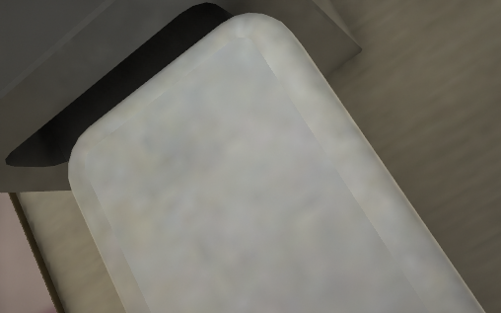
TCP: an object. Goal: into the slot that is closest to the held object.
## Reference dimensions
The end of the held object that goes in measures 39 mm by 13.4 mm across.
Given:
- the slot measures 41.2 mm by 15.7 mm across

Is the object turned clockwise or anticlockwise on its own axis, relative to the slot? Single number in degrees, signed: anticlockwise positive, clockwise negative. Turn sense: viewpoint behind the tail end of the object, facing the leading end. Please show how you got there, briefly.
Across its leading end, its midline runs from (85, 145) to (257, 15)
Matched to the slot, that would run from (91, 147) to (252, 11)
So it's rolled about 5° clockwise
Answer: -5
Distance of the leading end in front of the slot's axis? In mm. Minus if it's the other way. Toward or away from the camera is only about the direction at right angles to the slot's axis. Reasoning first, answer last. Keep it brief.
Leading end at (168, 82), slot at (121, 94)
Gap along the axis ≈ 2.8 mm
Pushed straight in, it lands at (159, 67)
Its miss has a component of 6.0 px toward the viewer
Scale that way ≈ 2.78 px/mm
Offset = 6.0 / 2.78 = 2.2 mm
Answer: +2.2
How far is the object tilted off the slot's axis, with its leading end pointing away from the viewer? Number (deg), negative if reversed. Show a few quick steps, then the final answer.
If it were straight, the object would be seen about 67° from end-on
It's seen about 60° from end-on
Its tail end leans 67 - 60 = 7° toward the viewer, so its leading end points away from the viewer
Answer: +7
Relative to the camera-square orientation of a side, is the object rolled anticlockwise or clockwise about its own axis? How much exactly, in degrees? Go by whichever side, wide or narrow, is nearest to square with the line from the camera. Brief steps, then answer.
Across its leading end, its midline runs from (85, 145) to (257, 15)
Square to the camera, that would run from (69, 137) to (263, 29)
So it's rolled about 16° anticlockwise
Answer: 16° anticlockwise
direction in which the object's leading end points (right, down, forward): [-0.48, -0.81, 0.33]
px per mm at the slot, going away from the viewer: 2.7
